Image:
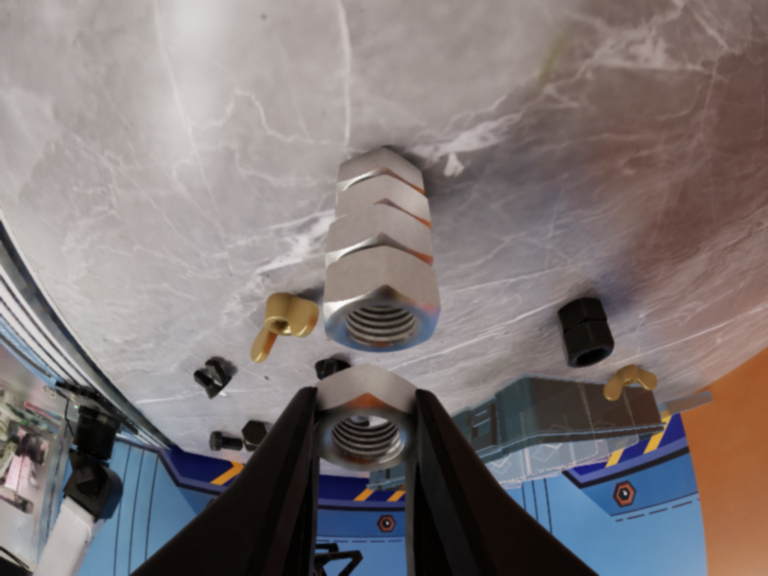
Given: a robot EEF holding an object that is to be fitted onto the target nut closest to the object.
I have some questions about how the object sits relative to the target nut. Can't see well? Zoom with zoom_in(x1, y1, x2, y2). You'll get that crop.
zoom_in(260, 280, 490, 510)
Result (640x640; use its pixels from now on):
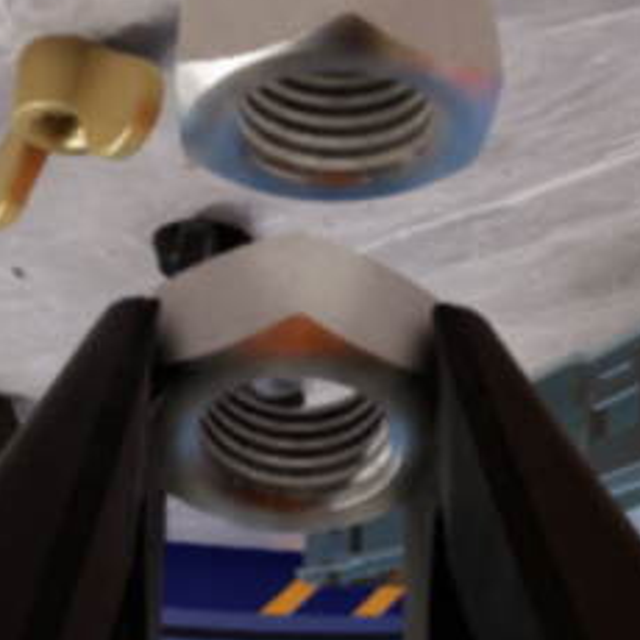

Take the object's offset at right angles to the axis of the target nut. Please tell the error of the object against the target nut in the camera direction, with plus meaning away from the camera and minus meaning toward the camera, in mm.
+17 mm

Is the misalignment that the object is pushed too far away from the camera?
Yes

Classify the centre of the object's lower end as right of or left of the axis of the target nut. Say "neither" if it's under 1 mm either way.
Left

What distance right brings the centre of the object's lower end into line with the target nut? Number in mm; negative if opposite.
3

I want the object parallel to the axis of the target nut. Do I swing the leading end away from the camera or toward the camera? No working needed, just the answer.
Toward

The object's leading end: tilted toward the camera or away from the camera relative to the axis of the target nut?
Away

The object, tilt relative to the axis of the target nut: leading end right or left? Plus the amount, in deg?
Left, 1 degree
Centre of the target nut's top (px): [333, 136]
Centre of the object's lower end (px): [293, 344]
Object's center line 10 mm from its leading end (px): [292, 433]
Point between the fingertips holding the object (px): [293, 360]
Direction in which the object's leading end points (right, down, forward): [-0.03, -0.42, 0.90]
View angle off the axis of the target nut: 59 degrees
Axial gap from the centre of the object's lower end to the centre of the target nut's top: 10 mm
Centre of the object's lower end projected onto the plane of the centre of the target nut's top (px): [296, 232]
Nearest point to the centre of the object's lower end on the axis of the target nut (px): [332, 267]
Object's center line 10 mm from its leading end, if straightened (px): [291, 459]
